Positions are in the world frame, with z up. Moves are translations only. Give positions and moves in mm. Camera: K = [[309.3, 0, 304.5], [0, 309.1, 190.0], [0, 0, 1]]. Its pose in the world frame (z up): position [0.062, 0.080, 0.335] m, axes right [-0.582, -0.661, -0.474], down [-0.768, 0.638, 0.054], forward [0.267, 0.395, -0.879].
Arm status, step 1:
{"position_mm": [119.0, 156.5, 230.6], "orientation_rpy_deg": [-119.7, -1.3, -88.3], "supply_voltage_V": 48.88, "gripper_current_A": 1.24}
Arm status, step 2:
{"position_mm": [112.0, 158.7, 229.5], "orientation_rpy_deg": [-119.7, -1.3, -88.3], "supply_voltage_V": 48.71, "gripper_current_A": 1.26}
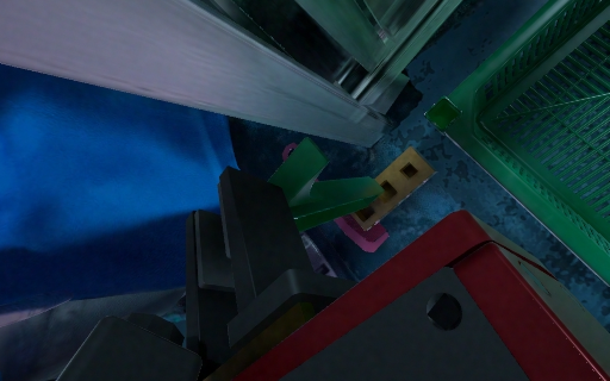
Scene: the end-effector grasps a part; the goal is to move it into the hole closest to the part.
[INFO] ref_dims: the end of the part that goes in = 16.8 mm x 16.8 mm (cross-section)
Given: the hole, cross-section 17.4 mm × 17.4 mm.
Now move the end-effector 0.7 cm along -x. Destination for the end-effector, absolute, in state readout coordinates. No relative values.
[105.0, 158.7, 229.5]
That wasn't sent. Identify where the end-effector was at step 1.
[119.0, 156.5, 230.6]
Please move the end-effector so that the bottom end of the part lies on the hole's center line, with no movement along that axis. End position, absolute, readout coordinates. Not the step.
[104.1, 152.1, 229.5]
